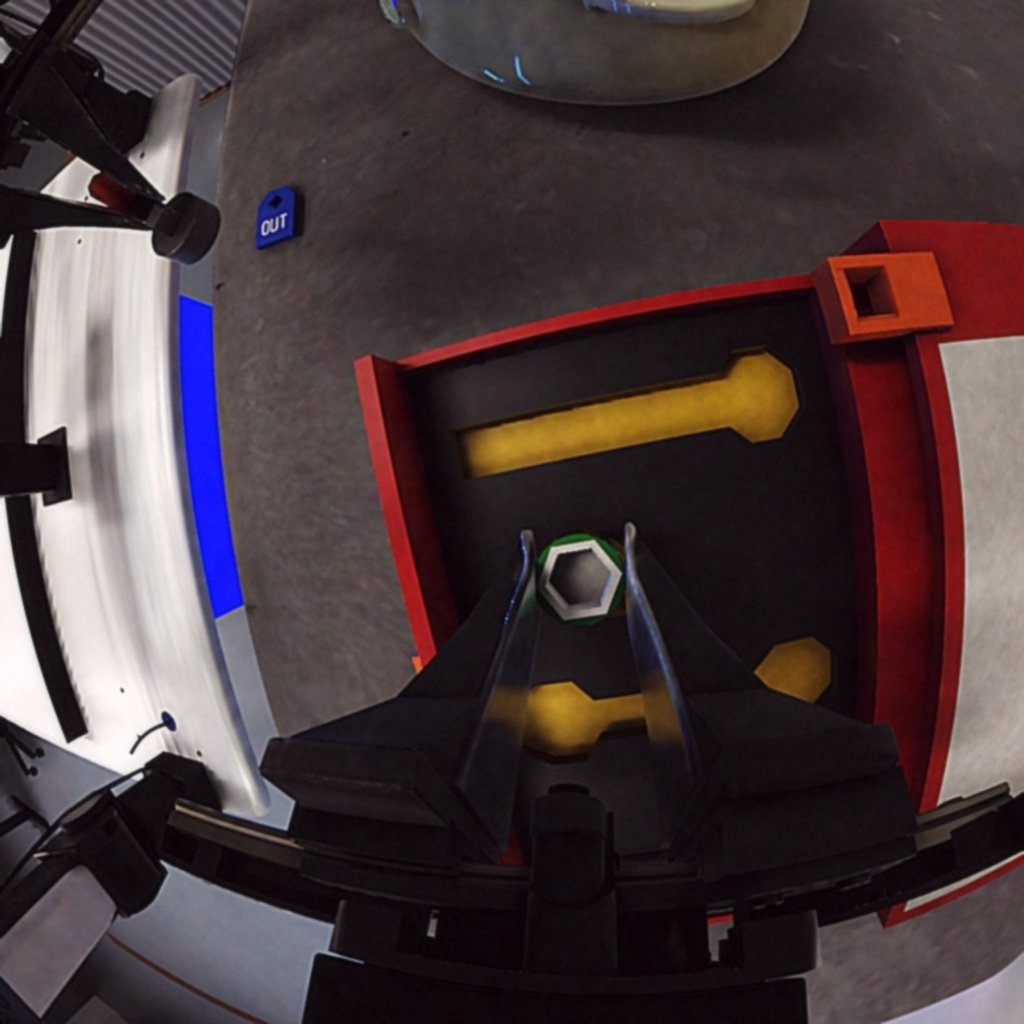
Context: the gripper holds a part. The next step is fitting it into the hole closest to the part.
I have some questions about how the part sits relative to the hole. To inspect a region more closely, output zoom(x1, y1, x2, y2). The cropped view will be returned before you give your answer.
zoom(490, 460, 680, 650)
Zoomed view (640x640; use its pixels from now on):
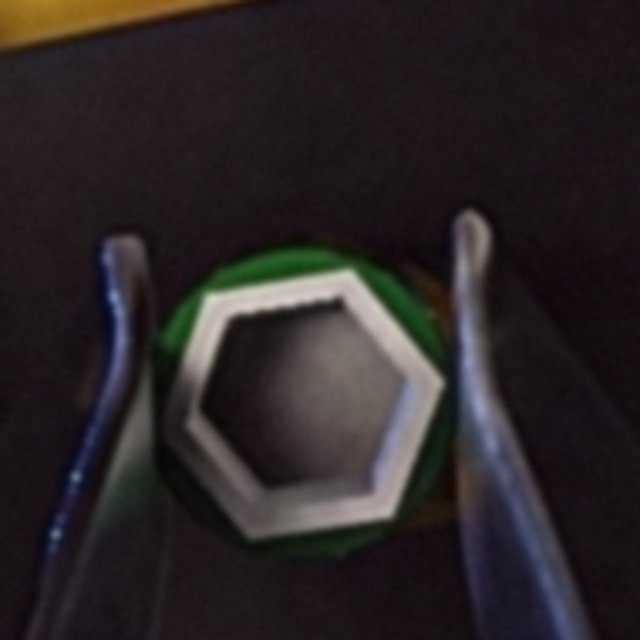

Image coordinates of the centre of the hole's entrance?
x=379, y=404

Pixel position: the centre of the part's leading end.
x=309, y=365

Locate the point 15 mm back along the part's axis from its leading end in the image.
x=304, y=389

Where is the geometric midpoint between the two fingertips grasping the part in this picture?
x=302, y=300

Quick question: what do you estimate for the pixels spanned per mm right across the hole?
11.1

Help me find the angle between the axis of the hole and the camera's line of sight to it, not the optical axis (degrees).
14

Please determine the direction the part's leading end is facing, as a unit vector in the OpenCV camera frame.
[0.16, -0.01, 0.99]

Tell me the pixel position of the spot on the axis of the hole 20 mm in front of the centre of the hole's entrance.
x=375, y=468

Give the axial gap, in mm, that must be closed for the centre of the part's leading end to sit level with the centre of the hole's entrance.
Can't tell exactly when looking along the axis: about 3 to 19 mm. A look from the side would help.

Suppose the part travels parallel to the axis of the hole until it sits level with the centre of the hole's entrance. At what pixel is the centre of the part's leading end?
x=316, y=337

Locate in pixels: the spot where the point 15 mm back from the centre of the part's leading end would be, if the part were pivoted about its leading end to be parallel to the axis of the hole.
x=298, y=411

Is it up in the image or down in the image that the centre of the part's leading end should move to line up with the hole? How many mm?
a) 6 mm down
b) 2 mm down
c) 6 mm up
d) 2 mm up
a

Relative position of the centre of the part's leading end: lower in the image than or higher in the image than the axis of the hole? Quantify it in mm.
6 mm higher

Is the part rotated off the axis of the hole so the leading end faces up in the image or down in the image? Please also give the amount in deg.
6 degrees down

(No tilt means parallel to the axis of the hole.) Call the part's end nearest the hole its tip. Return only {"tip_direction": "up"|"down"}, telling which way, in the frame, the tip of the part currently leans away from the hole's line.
{"tip_direction": "down"}

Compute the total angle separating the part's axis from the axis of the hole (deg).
7
